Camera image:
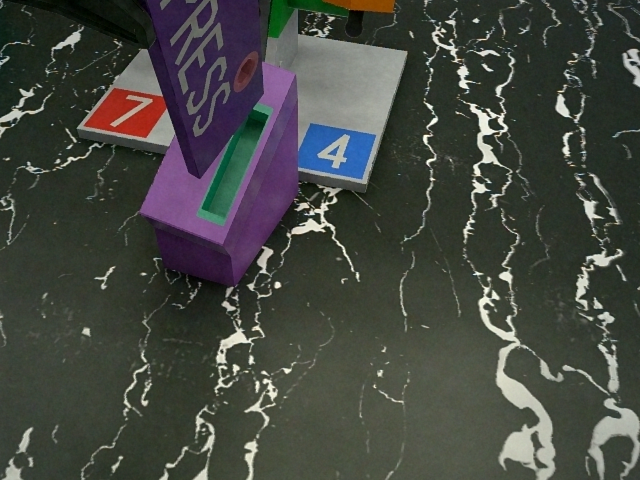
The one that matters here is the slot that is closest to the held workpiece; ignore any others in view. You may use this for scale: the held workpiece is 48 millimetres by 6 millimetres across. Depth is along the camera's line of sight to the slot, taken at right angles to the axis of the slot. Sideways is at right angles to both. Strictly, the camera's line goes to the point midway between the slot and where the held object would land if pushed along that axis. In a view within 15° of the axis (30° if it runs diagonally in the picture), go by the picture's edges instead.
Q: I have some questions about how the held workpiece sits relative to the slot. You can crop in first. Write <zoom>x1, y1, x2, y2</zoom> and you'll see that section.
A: <zoom>100, 0, 420, 320</zoom>
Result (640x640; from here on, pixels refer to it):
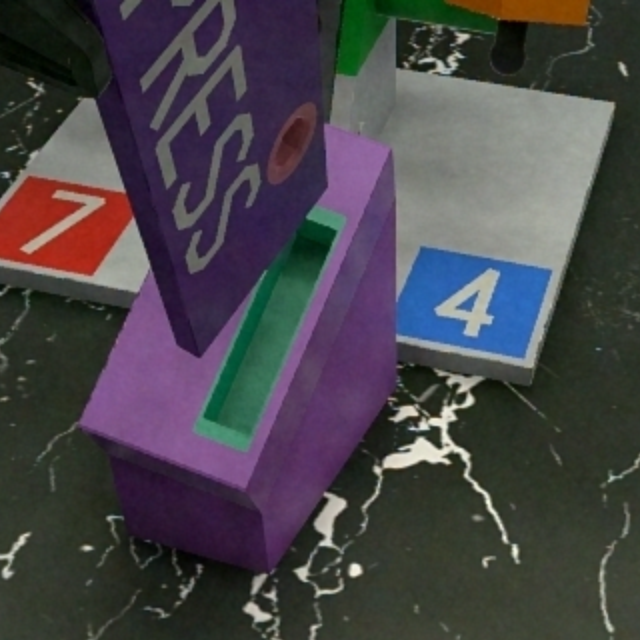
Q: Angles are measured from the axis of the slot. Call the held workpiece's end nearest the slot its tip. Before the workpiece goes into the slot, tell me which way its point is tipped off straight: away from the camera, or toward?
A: Toward
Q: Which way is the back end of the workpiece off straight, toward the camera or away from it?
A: Away from the camera, by 7°.
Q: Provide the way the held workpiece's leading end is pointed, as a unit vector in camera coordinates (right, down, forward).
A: [-0.05, 0.33, 0.94]
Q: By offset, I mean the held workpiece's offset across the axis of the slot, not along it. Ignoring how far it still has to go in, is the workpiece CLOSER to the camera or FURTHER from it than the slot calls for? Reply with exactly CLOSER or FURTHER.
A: FURTHER
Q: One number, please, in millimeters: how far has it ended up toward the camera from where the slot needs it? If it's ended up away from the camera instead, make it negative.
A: -1.4 mm
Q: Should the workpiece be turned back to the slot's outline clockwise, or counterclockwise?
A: counterclockwise
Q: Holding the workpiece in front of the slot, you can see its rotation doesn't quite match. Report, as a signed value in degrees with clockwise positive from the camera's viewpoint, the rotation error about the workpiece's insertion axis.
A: +10 degrees
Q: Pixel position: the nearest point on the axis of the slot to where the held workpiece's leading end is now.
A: (251, 272)
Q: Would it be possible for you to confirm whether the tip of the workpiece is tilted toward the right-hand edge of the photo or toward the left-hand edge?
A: It is tilted toward the left-hand edge.
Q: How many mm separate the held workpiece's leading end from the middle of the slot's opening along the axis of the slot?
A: 33.6 mm
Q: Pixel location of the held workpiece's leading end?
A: (254, 264)
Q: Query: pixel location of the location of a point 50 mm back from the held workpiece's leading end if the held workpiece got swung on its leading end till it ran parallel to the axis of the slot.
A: (214, 160)
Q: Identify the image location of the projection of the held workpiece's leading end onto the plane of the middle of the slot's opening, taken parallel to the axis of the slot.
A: (273, 315)
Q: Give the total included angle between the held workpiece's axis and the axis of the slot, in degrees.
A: 8°
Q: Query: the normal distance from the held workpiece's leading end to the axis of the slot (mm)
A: 1.8 mm
